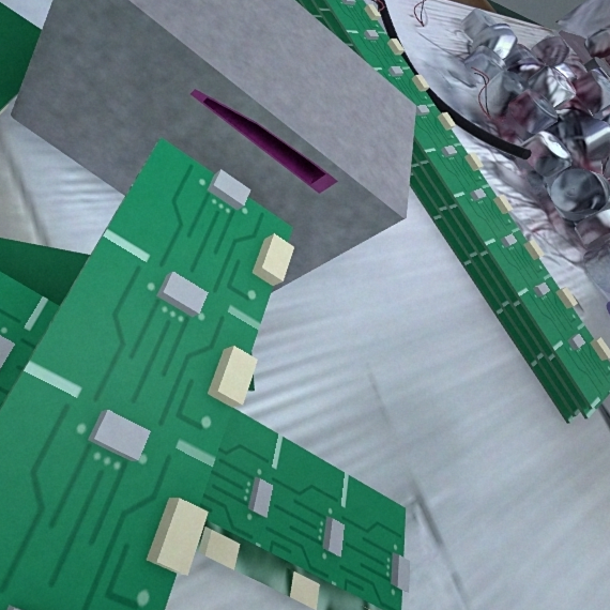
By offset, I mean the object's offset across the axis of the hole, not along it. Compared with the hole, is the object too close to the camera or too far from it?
Too close

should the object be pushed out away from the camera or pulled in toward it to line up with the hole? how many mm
pushed out away from the camera, 6 mm

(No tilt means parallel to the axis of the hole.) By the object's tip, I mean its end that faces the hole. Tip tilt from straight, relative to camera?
7° toward the camera.

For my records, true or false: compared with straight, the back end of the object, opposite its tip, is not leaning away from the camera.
False

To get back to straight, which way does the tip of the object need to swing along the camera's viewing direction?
Away from the camera

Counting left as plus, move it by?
-3 mm

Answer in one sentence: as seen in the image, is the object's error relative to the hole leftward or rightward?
Its error is leftward.
